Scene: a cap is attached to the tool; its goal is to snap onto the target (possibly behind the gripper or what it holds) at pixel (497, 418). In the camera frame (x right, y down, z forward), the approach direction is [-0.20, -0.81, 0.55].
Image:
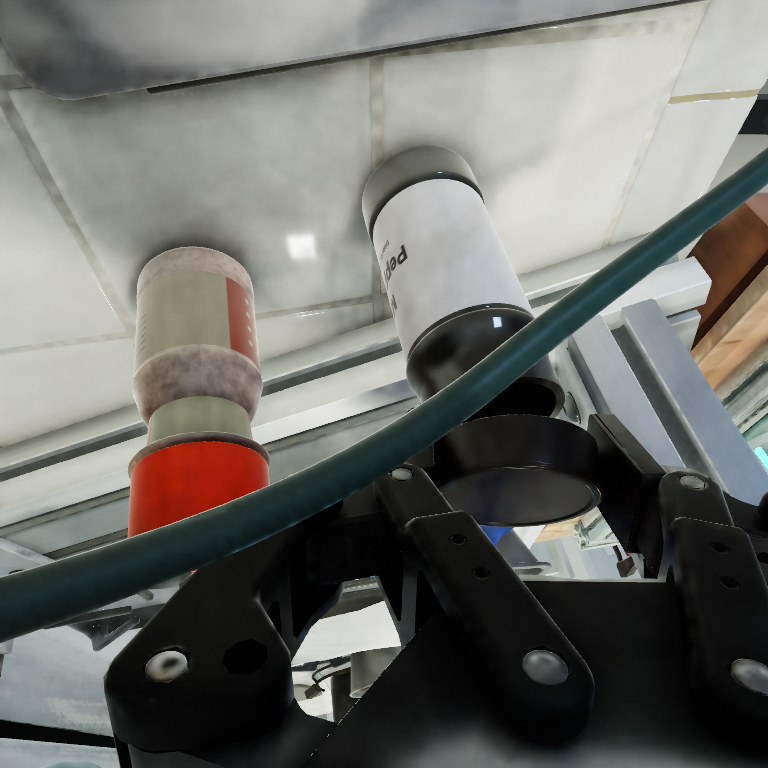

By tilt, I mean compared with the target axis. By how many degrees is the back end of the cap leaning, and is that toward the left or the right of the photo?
15°, toward the left.

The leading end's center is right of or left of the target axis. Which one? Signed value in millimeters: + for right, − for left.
0

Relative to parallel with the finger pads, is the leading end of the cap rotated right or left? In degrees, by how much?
right, 1°
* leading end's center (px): (511, 453)
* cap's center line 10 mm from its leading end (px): (514, 487)
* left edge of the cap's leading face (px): (433, 460)
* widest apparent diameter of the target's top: 140 px
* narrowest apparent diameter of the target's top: 64 px
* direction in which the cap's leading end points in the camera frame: [0.06, -0.85, 0.53]
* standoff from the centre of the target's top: 12 mm
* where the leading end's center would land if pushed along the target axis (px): (498, 418)
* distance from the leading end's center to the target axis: 1 mm
